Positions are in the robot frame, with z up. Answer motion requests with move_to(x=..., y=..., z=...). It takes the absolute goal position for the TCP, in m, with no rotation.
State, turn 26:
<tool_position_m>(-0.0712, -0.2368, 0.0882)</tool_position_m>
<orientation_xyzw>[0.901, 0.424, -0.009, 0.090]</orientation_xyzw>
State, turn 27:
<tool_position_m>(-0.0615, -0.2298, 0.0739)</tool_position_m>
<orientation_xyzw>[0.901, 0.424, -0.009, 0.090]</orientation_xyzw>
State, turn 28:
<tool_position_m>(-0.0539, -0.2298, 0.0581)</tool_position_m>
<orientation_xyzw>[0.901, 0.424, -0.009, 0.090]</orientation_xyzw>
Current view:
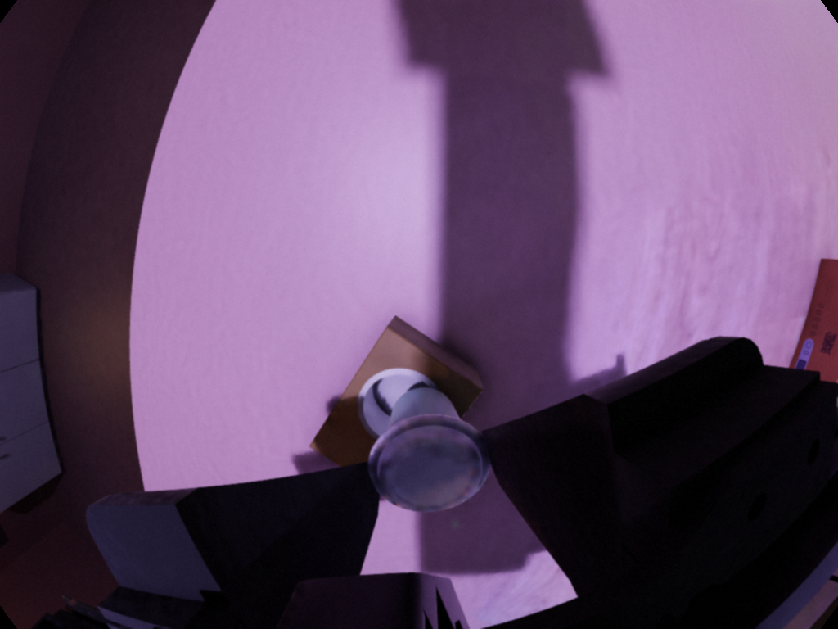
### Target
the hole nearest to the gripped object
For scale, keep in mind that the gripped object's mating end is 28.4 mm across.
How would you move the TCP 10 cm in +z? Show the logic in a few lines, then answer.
Now at (-0.0539, -0.2298, 0.0581)
Move by (0.0000, 0.0000, 0.1000)
x: -0.0539 + 0.0000 = -0.0539
y: -0.2298 + 0.0000 = -0.2298
z: 0.0581 + 0.1000 = 0.1581
Final answer: move_to(x=-0.0539, y=-0.2298, z=0.1581)
